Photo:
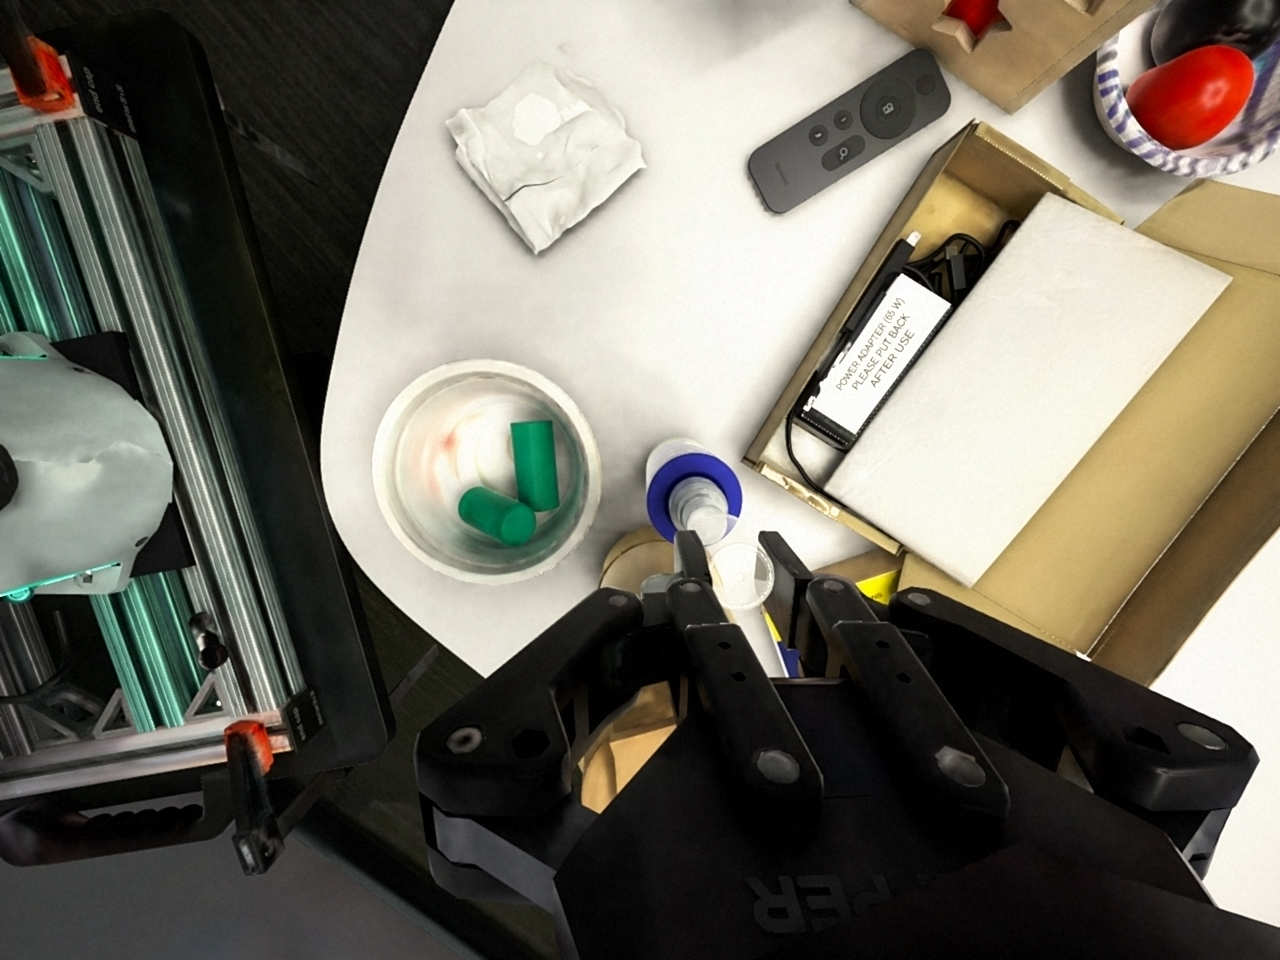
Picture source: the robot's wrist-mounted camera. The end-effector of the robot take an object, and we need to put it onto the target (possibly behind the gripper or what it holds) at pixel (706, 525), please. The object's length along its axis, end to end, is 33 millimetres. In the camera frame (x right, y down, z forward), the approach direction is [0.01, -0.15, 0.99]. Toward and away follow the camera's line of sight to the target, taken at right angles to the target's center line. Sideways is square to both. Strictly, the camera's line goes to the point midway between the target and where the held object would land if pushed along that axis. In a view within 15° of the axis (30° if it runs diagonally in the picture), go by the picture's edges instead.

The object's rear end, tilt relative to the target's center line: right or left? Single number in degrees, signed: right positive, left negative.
3.2
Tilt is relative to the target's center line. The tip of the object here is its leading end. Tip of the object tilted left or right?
Left
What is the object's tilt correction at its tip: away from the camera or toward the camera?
The tip needs 1.9° toward the camera.
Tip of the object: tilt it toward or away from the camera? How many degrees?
Toward, 1.9°
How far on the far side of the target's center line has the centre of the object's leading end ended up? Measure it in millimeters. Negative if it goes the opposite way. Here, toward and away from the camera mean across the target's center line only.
2.0
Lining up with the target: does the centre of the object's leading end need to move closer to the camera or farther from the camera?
Closer
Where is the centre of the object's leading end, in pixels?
(719, 551)
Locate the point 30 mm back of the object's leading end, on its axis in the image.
(737, 574)
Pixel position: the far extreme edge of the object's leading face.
(735, 584)
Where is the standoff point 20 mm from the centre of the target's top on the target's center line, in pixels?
(712, 537)
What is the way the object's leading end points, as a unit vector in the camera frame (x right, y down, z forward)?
[-0.02, -0.10, 0.99]
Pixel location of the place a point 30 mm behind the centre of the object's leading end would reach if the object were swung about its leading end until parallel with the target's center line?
(733, 579)
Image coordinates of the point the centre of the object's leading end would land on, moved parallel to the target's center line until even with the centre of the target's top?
(708, 529)
